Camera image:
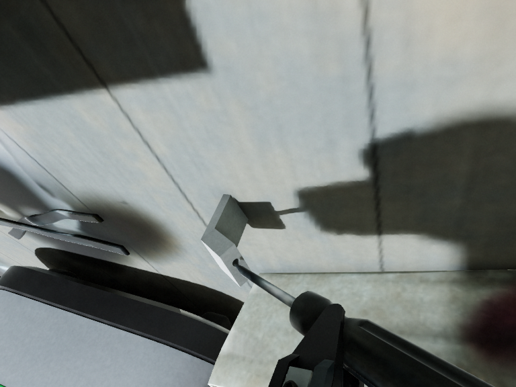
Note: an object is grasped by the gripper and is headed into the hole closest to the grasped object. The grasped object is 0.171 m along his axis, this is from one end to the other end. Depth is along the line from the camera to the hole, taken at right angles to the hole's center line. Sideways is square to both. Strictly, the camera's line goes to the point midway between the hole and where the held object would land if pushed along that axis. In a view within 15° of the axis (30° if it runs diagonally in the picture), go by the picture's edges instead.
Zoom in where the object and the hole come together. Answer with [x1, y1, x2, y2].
[180, 230, 280, 330]
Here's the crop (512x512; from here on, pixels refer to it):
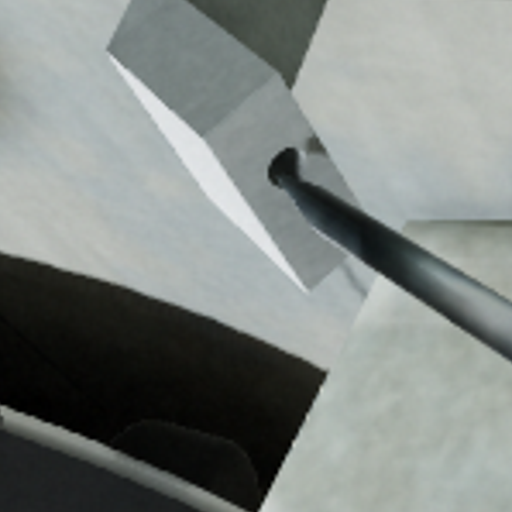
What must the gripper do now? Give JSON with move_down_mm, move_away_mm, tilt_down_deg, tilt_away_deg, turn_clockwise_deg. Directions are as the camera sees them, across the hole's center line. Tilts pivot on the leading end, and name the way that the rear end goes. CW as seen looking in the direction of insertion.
{"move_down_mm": -2.1, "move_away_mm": 0.4, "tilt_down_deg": 5, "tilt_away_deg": 11, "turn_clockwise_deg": 0}
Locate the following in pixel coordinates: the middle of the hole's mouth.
(287, 168)
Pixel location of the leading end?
(288, 188)
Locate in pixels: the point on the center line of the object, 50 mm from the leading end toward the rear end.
(472, 307)
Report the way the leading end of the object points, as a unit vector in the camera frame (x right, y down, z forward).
[-0.51, -0.07, 0.86]
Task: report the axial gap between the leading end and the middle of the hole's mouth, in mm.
3.5 mm
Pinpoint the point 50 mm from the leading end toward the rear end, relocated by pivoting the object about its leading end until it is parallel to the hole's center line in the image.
(495, 373)
